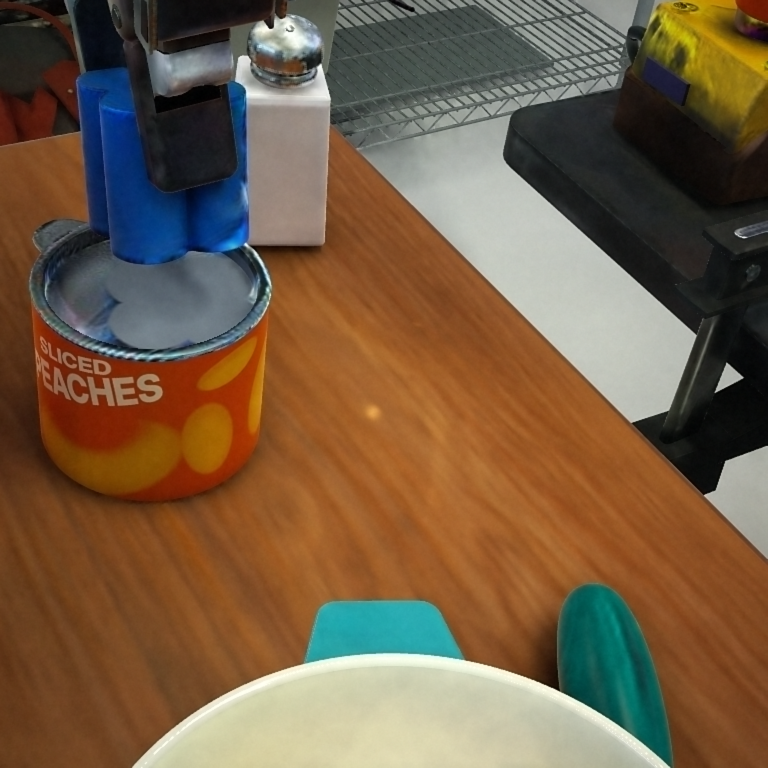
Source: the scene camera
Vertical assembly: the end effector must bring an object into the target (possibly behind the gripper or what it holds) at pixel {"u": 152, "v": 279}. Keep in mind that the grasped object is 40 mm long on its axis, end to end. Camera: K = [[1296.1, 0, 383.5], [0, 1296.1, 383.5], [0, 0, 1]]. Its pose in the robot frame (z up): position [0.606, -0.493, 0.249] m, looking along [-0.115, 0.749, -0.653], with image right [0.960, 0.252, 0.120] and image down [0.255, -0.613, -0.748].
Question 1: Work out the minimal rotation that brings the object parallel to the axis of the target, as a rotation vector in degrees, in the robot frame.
[9, 7, 0]

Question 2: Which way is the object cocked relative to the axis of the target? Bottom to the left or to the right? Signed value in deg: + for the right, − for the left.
4

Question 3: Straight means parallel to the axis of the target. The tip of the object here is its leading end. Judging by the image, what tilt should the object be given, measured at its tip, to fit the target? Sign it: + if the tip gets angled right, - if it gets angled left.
-4°

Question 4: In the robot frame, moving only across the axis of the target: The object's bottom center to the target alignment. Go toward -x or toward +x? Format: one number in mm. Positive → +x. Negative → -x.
-3.4

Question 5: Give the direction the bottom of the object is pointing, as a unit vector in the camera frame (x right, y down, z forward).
[-0.03, 0.86, 0.51]

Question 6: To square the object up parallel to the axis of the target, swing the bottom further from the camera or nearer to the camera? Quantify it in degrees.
further, 11°

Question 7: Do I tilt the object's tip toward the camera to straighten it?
No.

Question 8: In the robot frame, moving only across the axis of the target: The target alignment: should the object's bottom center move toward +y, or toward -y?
-y

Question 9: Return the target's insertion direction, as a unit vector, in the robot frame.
[0.00, 0.00, -1.00]

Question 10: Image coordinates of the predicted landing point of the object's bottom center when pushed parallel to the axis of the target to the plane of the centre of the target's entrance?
[168, 276]

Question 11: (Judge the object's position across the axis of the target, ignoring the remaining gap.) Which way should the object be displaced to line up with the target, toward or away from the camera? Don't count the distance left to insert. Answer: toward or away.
toward

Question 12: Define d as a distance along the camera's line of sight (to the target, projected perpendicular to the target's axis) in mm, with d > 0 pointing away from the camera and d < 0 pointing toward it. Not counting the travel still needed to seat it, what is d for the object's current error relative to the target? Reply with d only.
1.7

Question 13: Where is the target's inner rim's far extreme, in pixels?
[153, 218]

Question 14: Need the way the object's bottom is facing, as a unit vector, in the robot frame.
[0.13, -0.16, -0.98]

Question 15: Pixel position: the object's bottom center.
[169, 231]
